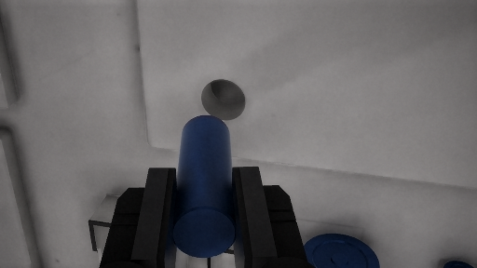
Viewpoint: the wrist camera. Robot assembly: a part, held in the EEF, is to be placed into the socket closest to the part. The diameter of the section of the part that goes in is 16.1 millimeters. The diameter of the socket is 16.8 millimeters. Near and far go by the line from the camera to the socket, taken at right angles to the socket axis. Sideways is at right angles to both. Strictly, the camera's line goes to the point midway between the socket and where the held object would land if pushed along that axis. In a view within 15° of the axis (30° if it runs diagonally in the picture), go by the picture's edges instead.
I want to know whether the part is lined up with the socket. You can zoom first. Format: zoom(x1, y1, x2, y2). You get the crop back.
zoom(50, 40, 260, 250)
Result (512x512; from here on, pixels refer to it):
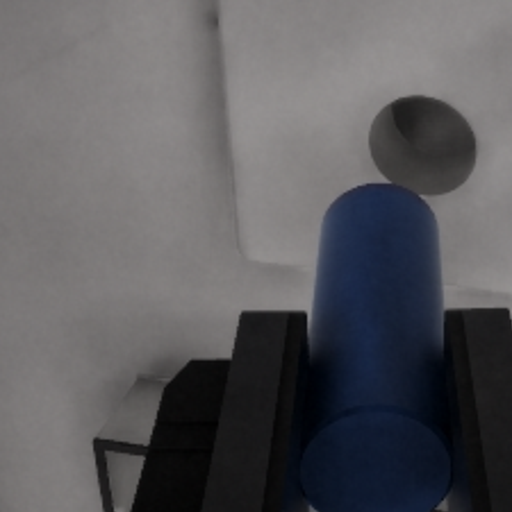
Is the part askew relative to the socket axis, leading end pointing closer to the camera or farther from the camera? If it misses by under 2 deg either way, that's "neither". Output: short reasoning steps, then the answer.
Leading end at (379, 233)
50 mm back along its center line: (381, 468)
If it were straight, that would be at (252, 472)
The difference has a component of 50.4 px closer to the camera
At about 7.27 px/mm, that's 50.4 / 7.27 = 6.9 mm
Its back end leans asin(6.9 / 50) = 8° that way, so its leading end points farther from the camera
=> Farther
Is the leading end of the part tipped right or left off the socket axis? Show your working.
Leading end at (379, 233)
50 mm back along its center line: (381, 468)
If it were straight, that would be at (252, 472)
The difference has a component of 110.9 px right
At about 9.89 px/mm, that's 110.9 / 9.89 = 11.2 mm
Its back end leans asin(11.2 / 50) = 13° that way, so its leading end points left
=> Left
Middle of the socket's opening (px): (422, 147)
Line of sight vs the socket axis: 29 deg
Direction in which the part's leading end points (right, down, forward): [-0.06, -0.47, 0.88]
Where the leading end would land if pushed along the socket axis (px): (424, 148)
